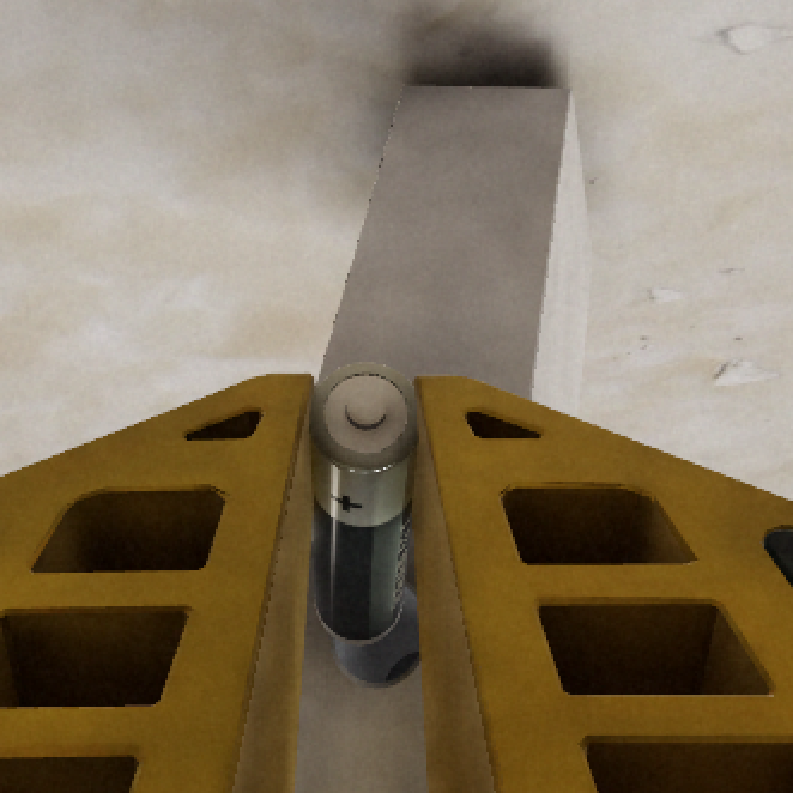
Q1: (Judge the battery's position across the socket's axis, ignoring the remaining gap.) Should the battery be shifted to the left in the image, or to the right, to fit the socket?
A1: It should be shifted to the right.
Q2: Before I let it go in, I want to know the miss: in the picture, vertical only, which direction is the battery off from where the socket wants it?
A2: Up
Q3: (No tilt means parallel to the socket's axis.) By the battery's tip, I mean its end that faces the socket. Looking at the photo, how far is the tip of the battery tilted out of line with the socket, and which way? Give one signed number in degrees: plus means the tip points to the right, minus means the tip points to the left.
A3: -14°
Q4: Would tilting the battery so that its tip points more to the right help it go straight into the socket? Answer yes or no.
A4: yes
